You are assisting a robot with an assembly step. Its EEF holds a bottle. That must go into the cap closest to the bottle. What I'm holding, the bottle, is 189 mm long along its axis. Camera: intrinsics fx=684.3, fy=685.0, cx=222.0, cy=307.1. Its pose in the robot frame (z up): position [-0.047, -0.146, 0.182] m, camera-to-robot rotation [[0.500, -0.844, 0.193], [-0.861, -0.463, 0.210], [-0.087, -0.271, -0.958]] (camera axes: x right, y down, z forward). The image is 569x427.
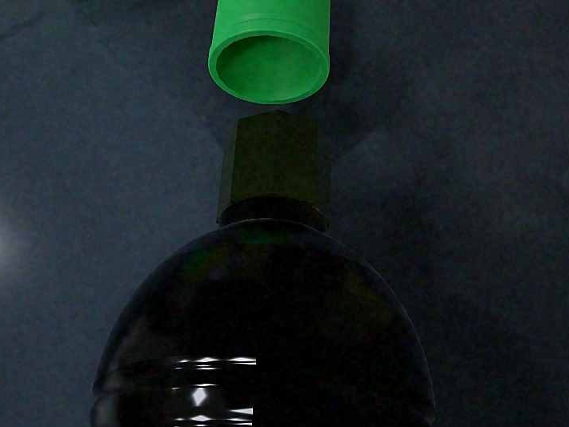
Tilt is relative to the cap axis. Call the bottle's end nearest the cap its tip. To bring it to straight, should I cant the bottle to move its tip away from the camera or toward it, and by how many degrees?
Tip toward the camera, 7°
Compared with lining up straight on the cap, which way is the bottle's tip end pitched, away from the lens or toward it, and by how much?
Away from the lens, 7°
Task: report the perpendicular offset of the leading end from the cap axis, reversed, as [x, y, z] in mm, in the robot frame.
[-1.8, 3.8, -4.5]
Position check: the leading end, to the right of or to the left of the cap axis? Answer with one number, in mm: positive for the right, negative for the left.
3.9
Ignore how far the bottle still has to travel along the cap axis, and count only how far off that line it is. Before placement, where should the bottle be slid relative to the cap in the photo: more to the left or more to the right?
It should be slid more to the left.
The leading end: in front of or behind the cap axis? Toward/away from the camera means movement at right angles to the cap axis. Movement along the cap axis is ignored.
In front
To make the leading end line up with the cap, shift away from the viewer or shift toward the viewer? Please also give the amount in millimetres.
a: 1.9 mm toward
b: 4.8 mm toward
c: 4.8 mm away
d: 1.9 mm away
c
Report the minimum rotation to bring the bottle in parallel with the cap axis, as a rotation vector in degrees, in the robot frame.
[3, -7, -1]
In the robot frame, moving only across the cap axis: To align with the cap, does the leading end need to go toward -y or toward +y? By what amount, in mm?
+y, 3.8 mm
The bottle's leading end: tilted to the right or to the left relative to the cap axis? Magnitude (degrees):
Left, 1°
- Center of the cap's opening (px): (267, 70)
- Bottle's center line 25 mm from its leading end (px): (271, 238)
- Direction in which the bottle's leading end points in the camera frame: [0.08, -0.91, 0.40]
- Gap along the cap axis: 23.4 mm
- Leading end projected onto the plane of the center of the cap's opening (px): (284, 59)
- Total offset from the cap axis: 6.2 mm
